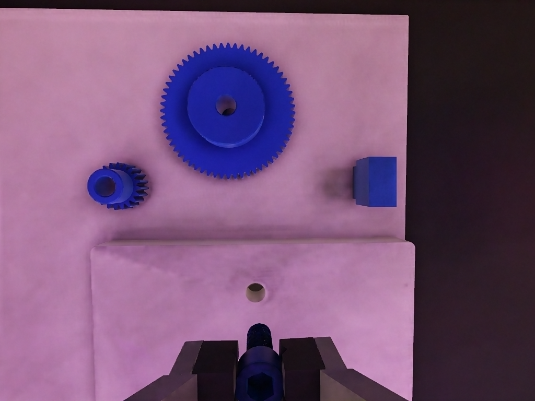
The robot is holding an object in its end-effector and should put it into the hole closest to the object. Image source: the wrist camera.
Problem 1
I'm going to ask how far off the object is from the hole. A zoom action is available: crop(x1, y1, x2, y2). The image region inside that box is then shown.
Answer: crop(190, 251, 340, 401)
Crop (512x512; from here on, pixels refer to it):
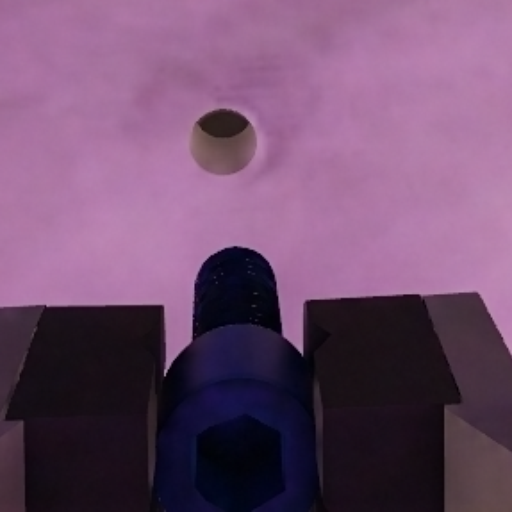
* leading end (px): [235, 284]
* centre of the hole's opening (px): [223, 142]
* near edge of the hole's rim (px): [222, 109]
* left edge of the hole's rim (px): [189, 142]
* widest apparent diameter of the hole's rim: 66 px
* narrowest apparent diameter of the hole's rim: 64 px
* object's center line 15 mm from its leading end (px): [236, 369]
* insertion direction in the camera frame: [-0.04, -0.05, 1.00]
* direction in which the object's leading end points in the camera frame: [-0.03, -0.01, 1.00]
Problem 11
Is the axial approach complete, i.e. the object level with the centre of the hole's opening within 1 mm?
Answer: no
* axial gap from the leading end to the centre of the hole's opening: 35 mm
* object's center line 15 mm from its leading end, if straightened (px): [237, 375]
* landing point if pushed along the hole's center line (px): [232, 151]
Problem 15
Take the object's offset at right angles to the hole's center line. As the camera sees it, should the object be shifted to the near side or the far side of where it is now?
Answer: the near side
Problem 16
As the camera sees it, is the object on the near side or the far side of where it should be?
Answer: the far side
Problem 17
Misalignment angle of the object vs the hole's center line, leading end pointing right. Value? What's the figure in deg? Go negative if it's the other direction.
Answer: 0
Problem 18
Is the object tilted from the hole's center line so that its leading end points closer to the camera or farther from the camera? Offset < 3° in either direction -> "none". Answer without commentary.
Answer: none
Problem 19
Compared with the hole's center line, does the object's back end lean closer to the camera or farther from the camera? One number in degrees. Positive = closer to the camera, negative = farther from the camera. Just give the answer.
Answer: 2
